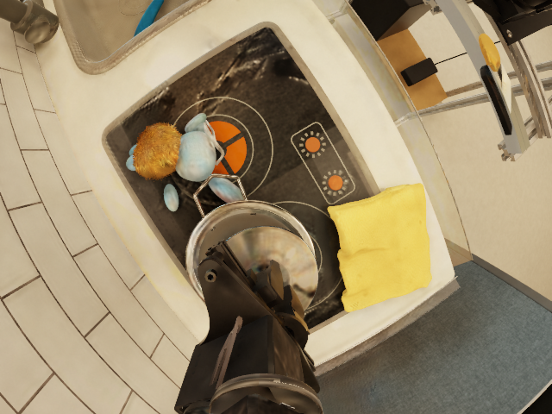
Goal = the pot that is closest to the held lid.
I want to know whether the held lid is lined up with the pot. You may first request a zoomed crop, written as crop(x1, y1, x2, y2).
crop(140, 130, 390, 380)
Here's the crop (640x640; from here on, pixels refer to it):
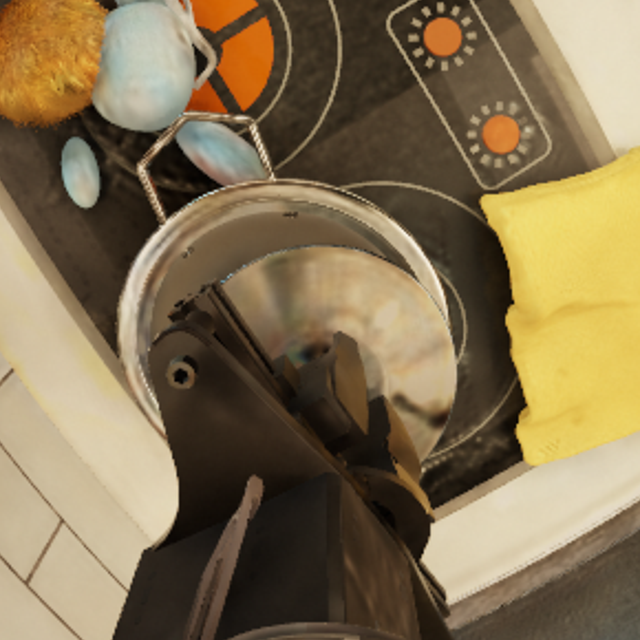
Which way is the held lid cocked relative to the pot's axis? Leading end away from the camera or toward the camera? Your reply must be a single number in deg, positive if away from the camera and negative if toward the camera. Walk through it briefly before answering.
Leading end at (319,389)
10 mm back along its center line: (326,401)
If it were straight, that would be at (319,405)
The difference has a component of 3.8 px toward the camera
At about 3.28 px/mm, that's 3.8 / 3.28 = 1.2 mm
Its tail end leans asin(1.2 / 10) = 7° that way, so its leading end points away from the camera
Final answer: 7
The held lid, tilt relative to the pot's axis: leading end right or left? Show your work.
Leading end at (319,389)
10 mm back along its center line: (326,401)
If it were straight, that would be at (319,405)
The difference has a component of 6.8 px right
At about 3.72 px/mm, that's 6.8 / 3.72 = 1.8 mm
Its tail end leans asin(1.8 / 10) = 10° that way, so its leading end points left
Final answer: left
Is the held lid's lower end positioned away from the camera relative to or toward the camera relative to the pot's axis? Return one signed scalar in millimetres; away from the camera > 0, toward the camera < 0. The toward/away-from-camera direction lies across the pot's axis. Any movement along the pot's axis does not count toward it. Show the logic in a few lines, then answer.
Leading end at (319,389), pot at (282,349)
Gap along the axis ≈ 15.2 mm
Pushed straight in, it lands at (319,367)
Its miss has a component of 15.4 px away from the camera
Scale that way ≈ 3.02 px/mm
Offset = 15.4 / 3.02 = 5.1 mm
Final answer: 5.1
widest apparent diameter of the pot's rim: 290 px
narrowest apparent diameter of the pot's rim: 266 px
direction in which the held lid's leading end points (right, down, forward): [-0.23, -0.06, 0.97]
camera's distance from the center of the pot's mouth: 20.8 cm
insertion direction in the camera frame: [-0.04, -0.17, 0.99]
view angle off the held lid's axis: 22 deg
